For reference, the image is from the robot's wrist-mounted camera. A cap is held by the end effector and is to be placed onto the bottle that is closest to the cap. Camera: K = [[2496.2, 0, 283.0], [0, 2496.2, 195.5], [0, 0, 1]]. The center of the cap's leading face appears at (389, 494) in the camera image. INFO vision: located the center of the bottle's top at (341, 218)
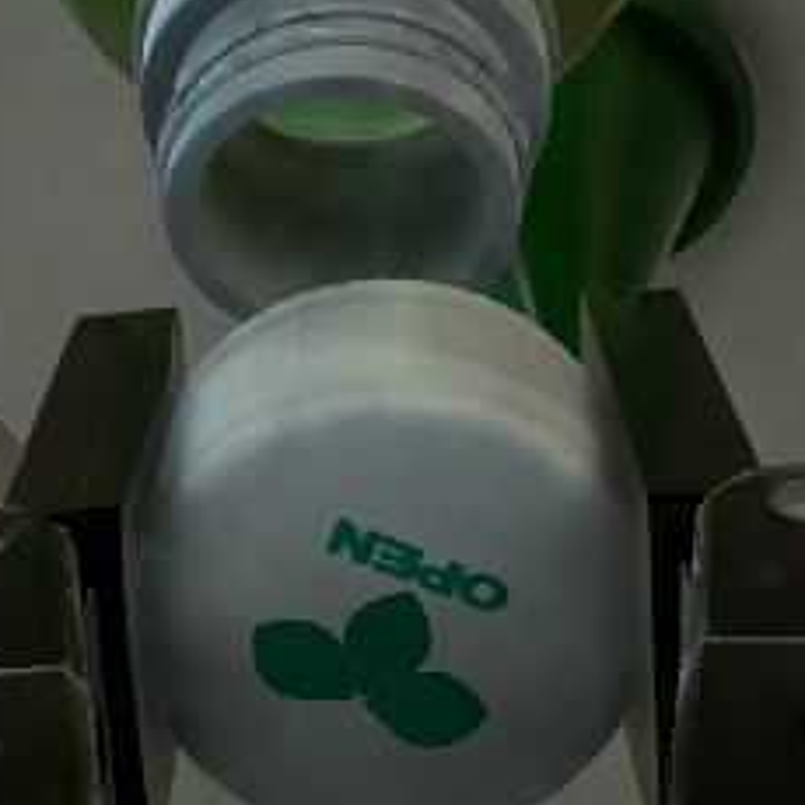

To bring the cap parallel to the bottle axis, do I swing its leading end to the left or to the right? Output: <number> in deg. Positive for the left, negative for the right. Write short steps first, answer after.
Leading end at (389, 494)
10 mm back along its center line: (389, 570)
If it were straight, that would be at (389, 616)
The difference has a component of 0.4 px to the left
At about 16.95 px/mm, that's 0.4 / 16.95 = 0.0 mm
Its rear end leans asin(0.0 / 10) = 0° that way
Final answer: 0
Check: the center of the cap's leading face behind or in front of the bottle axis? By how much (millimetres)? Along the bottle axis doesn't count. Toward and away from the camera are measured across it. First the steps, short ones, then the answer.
Leading end at (389, 494), bottle at (341, 218)
Gap along the axis ≈ 26.7 mm
Pushed straight on, it lands at (388, 220)
Its miss has a component of 1.7 px away from the viewer
Scale that way ≈ 10.85 px/mm
Offset = 1.7 / 10.85 = 0.2 mm
Final answer: Behind, 0.2 mm
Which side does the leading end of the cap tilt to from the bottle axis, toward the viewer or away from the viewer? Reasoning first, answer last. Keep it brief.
Leading end at (389, 494)
10 mm back along its center line: (389, 570)
If it were straight, that would be at (389, 616)
The difference has a component of 38.7 px toward the viewer
At about 11.4 px/mm, that's 38.7 / 11.4 = 3.4 mm
Its rear end leans asin(3.4 / 10) = 20° that way, so its leading end points away from the viewer
Final answer: Away
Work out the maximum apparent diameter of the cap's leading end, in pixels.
478 px
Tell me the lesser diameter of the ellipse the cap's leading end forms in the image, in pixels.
429 px
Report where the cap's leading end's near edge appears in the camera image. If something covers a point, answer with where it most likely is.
(391, 271)
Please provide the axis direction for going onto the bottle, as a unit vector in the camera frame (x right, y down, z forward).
[0.03, -0.63, 0.77]
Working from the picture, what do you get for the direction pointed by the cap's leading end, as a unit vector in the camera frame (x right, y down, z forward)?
[0.04, -0.33, 0.94]
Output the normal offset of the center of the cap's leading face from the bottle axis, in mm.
3.3 mm
